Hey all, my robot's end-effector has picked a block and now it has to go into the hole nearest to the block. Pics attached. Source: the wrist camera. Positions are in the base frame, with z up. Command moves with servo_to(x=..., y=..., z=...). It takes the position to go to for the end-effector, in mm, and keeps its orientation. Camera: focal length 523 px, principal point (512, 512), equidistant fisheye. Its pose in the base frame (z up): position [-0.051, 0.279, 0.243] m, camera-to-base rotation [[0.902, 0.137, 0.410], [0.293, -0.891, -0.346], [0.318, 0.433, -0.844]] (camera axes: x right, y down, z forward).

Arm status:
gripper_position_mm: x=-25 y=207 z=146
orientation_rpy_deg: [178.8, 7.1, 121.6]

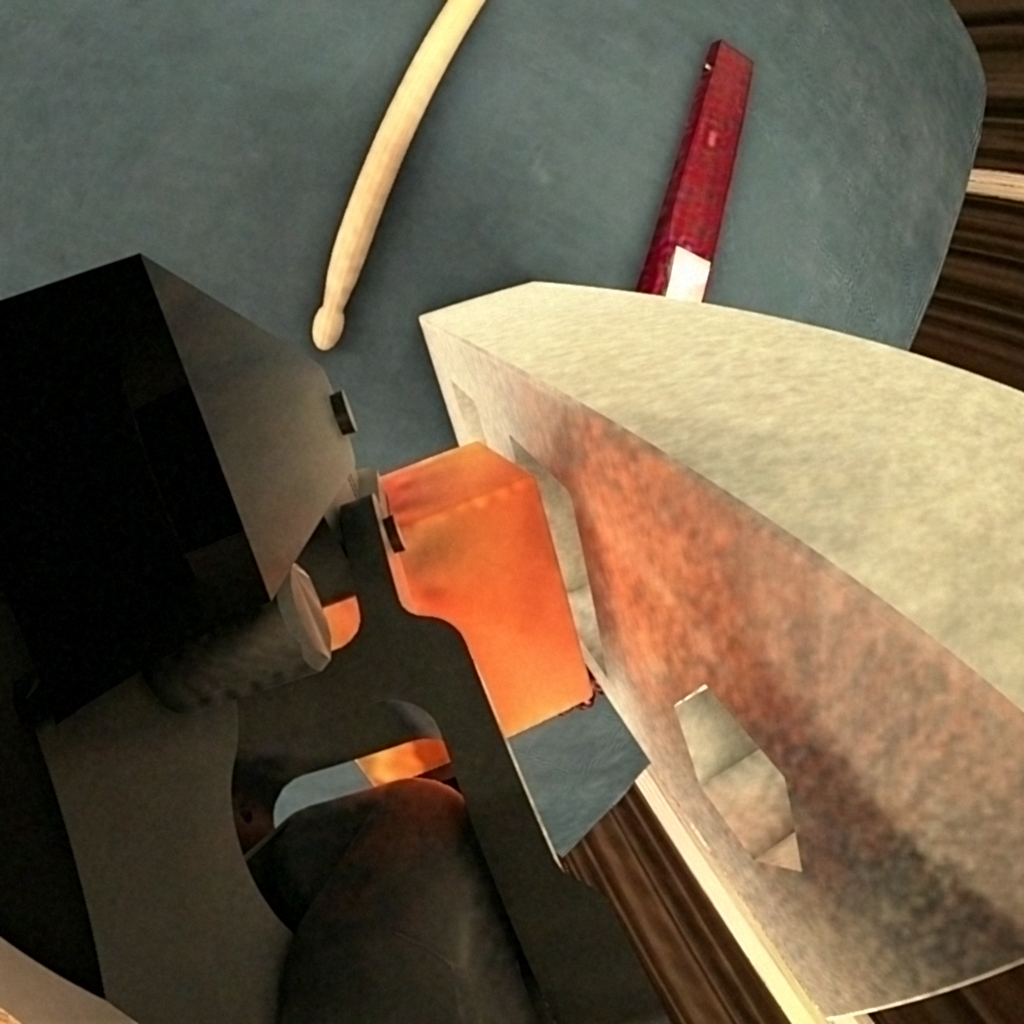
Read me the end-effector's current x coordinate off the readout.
-25
